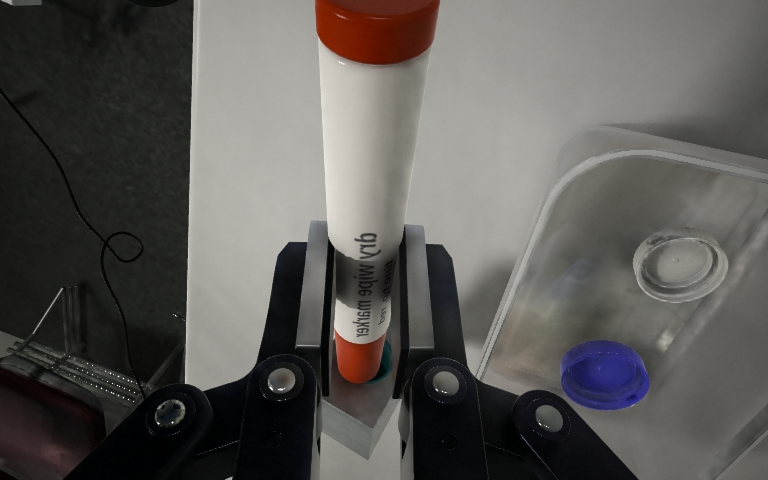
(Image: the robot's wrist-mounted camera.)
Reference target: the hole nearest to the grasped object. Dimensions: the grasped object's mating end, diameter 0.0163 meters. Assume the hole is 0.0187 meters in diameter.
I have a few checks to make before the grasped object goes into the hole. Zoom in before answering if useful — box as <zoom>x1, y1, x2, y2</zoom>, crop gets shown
<zoom>310, 250, 470, 410</zoom>
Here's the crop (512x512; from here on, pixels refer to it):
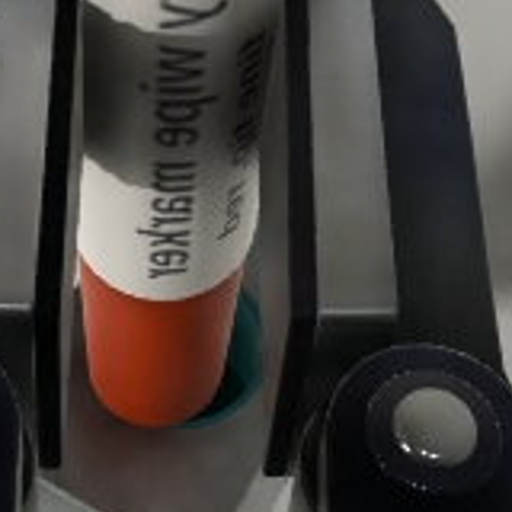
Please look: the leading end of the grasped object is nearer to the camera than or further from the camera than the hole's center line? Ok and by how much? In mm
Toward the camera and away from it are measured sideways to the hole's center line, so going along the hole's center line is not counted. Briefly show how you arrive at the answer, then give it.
Leading end at (156, 363), hole at (181, 343)
Gap along the axis ≈ 1.6 mm
Pushed straight in, it lands at (155, 369)
Its miss has a component of 27.3 px nearer to the camera
Scale that way ≈ 8.16 px/mm
Offset = 27.3 / 8.16 = 3.3 mm
Final answer: 3.3 mm nearer
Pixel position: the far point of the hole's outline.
(186, 270)
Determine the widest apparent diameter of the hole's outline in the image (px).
160
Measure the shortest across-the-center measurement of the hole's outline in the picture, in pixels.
150
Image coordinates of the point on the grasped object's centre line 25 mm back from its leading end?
(161, 265)
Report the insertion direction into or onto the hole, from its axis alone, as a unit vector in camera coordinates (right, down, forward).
[-0.06, 0.61, 0.79]
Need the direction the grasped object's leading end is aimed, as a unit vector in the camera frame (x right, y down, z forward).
[-0.06, 0.61, 0.79]
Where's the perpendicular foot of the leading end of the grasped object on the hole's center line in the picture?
(181, 337)
